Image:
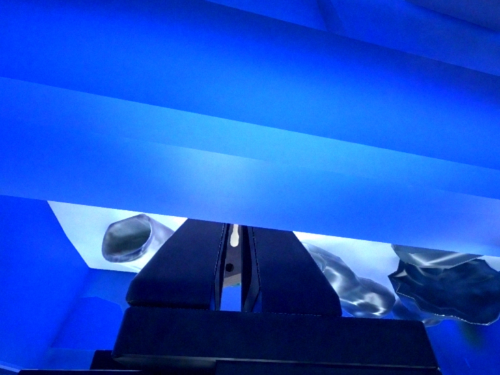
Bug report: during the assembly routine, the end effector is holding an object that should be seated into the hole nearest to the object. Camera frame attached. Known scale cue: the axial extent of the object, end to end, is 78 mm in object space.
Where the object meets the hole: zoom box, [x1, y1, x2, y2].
[200, 200, 300, 300]
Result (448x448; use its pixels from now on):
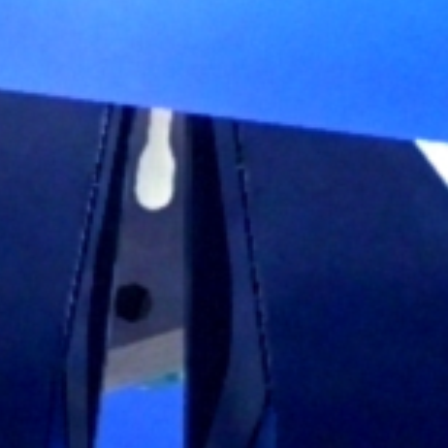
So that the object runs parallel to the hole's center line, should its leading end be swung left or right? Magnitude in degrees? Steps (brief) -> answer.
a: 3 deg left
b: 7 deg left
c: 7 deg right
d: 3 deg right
Leading end at (152, 203)
20 mm back along its center line: (159, 122)
If it were straight, that would be at (177, 129)
The difference has a component of 19.0 px left
At about 8.14 px/mm, that's 19.0 / 8.14 = 2.3 mm
Its back end leans asin(2.3 / 20) = 7° that way, so its leading end points right
So: b
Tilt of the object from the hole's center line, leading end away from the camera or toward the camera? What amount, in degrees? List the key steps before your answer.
If it were straight, the object would be seen about 28° from end-on
It's seen about 29° from end-on
Its back end leans 29 - 28 = 1° away from the camera, so its leading end points toward the camera
So: toward, 1 deg
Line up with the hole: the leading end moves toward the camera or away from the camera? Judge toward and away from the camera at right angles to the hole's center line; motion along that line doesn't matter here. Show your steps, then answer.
Leading end at (152, 203), hole at (132, 302)
Gap along the axis ≈ 15.4 mm
Pushed straight in, it lands at (136, 252)
Its miss has a component of 49.0 px away from the camera
Scale that way ≈ 6.61 px/mm
Offset = 49.0 / 6.61 = 7.4 mm
So: toward
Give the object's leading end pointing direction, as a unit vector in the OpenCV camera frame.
[-0.09, 0.66, 0.75]
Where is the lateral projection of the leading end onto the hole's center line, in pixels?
(148, 256)
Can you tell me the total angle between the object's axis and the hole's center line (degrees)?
7 deg
